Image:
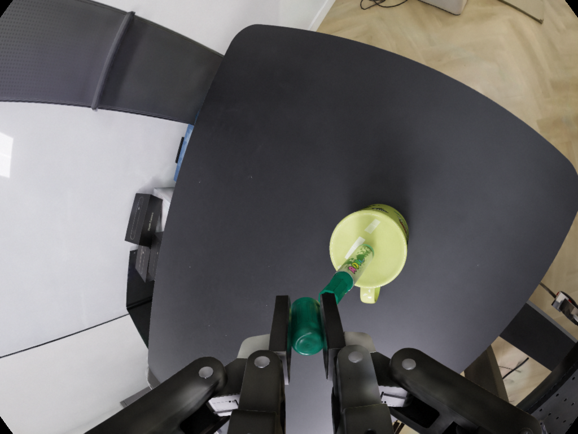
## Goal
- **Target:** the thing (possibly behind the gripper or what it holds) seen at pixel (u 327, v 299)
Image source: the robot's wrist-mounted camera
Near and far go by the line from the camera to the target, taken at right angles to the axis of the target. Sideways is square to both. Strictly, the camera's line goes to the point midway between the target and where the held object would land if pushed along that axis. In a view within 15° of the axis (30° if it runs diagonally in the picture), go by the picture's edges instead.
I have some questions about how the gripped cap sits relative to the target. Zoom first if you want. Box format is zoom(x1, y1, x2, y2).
zoom(210, 240, 350, 380)
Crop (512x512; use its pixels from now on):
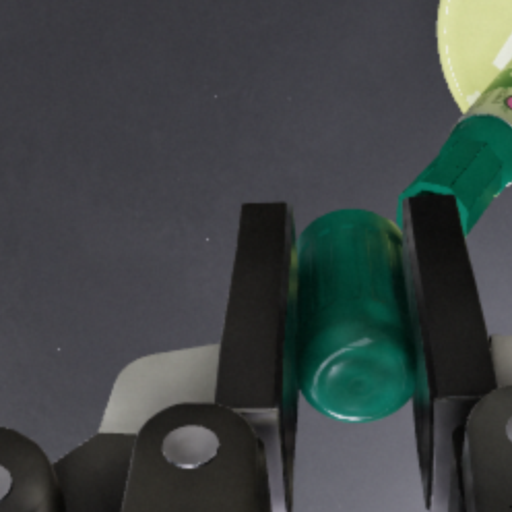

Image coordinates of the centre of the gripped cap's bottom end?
(350,259)

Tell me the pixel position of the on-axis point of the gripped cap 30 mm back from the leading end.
(360,369)

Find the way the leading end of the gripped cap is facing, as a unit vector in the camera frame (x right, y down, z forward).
[0.03, -0.08, 1.00]

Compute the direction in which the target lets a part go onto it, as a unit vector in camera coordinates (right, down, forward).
[0.48, -0.11, 0.87]

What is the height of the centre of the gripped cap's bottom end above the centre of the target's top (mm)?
18.5 mm

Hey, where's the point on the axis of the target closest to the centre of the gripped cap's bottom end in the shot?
(388,267)

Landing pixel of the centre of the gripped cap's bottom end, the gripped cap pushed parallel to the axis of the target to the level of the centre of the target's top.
(397,210)

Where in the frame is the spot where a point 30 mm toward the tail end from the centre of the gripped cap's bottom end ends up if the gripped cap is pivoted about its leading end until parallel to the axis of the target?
(247,361)

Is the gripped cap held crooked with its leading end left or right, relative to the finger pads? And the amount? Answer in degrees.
Left, 1°

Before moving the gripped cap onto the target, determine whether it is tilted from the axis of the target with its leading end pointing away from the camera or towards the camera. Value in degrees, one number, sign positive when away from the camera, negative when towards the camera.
18

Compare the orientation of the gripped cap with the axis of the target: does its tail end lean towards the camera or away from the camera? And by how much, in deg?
Towards, 18°

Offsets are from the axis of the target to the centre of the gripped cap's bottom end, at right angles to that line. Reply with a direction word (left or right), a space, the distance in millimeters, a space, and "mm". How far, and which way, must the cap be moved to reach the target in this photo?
right 5.0 mm

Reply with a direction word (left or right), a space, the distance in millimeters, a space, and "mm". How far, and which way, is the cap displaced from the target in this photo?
left 5.0 mm

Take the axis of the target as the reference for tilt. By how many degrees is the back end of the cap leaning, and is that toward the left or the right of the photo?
20°, toward the right.

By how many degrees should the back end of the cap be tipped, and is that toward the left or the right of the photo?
20°, toward the left.

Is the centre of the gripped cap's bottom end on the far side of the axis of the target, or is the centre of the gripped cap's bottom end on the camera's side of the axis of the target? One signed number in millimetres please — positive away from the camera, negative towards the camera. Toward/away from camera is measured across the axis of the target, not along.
3.4
